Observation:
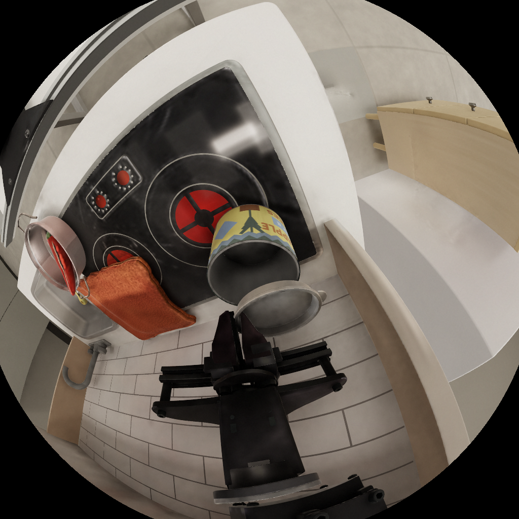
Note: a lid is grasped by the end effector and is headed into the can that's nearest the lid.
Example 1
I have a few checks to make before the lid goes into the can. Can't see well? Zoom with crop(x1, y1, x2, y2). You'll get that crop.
crop(180, 190, 380, 390)
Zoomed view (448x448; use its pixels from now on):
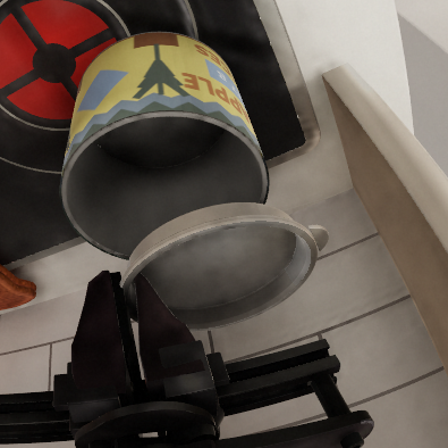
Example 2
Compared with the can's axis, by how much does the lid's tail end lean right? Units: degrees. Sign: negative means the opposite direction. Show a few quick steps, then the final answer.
Leading end at [214, 261]
10 mm back along its center line: [222, 287]
If it were straight, that would be at [219, 286]
The difference has a component of 3.1 px right
At about 3.19 px/mm, that's 3.1 / 3.19 = 1.0 mm
Its tail end leans asin(1.0 / 10) = 6° that way, so its leading end points left
Answer: 6
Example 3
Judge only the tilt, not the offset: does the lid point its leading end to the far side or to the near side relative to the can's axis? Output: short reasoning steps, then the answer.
Leading end at [214, 261]
10 mm back along its center line: [222, 287]
If it were straight, that would be at [219, 286]
The difference has a component of 1.1 px to the far side
At about 1.7 px/mm, that's 1.1 / 1.7 = 0.6 mm
Its tail end leans asin(0.6 / 10) = 3° that way, so its leading end points to the near side
Answer: near side
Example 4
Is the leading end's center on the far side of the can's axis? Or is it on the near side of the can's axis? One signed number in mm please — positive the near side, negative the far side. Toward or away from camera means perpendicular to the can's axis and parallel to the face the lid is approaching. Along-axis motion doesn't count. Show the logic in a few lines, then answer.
Leading end at [214, 261], can at [165, 199]
Gap along the axis ≈ 7.0 mm
Pushed straight in, it lands at [211, 245]
Its miss has a component of 51.7 px to the far side
Scale that way ≈ 2.08 px/mm
Offset = 51.7 / 2.08 = 24.9 mm
Answer: -24.9
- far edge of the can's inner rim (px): [177, 258]
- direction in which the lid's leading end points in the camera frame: [-0.19, -0.66, 0.73]
